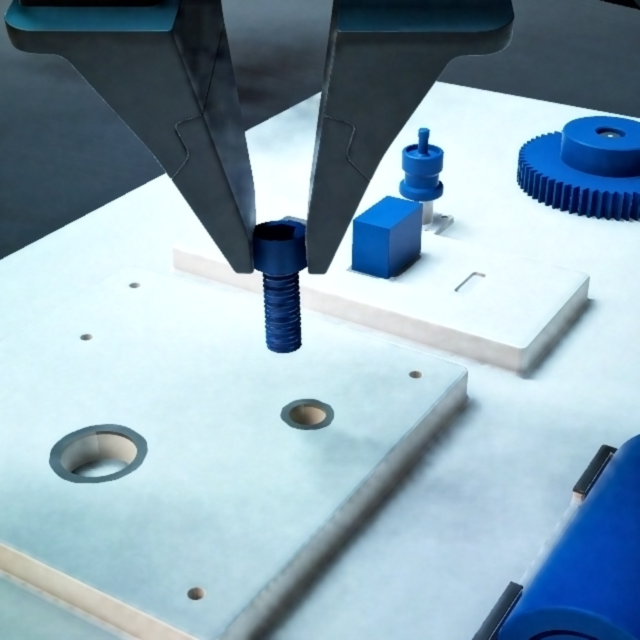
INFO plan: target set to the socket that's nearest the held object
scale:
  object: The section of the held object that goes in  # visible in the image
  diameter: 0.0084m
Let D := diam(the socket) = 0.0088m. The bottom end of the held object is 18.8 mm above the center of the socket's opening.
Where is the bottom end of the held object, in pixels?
[283, 345]
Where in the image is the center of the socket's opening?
[307, 414]
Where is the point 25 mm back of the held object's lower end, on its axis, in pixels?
[280, 243]
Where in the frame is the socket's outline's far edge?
[307, 403]
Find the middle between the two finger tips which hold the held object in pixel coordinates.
[276, 265]
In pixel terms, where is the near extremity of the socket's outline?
[307, 425]
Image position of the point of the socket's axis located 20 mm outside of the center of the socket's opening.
[306, 341]
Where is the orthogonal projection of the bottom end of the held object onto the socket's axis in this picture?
[306, 346]
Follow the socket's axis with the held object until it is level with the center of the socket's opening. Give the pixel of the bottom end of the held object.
[285, 413]
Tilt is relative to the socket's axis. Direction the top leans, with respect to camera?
Away from the camera.
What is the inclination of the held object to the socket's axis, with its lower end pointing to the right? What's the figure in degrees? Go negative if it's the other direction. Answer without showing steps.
+1
